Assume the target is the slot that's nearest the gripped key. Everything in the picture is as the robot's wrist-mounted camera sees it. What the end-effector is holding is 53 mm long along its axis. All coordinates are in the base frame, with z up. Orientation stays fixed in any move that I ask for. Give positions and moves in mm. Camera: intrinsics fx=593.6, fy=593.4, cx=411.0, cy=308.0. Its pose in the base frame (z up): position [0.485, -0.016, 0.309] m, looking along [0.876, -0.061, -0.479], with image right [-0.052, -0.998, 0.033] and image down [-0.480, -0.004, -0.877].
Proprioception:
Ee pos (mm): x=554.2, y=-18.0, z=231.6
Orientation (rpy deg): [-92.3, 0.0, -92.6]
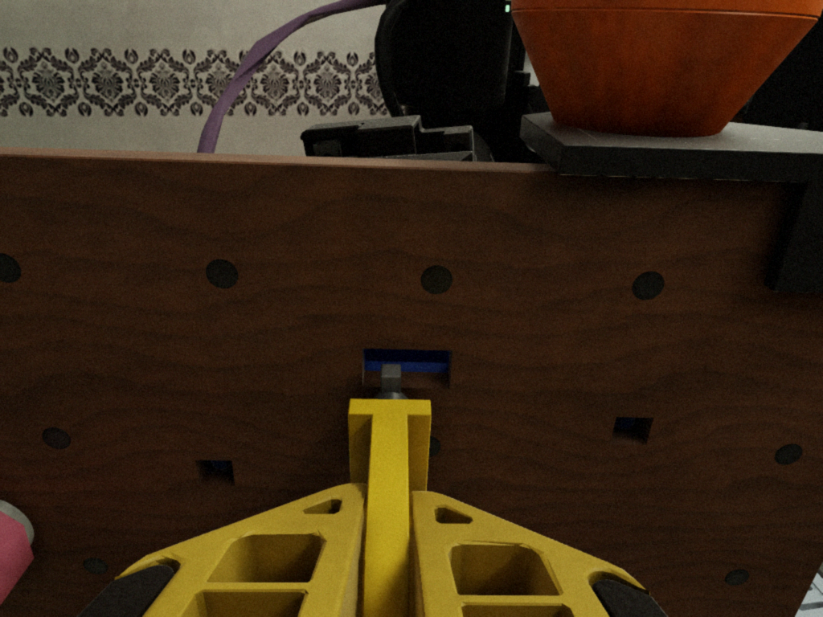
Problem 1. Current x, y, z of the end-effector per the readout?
x=554.2, y=-18.0, z=231.6
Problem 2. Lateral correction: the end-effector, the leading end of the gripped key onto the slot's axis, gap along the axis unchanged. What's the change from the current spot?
x=0.0, y=-3.2, z=5.3
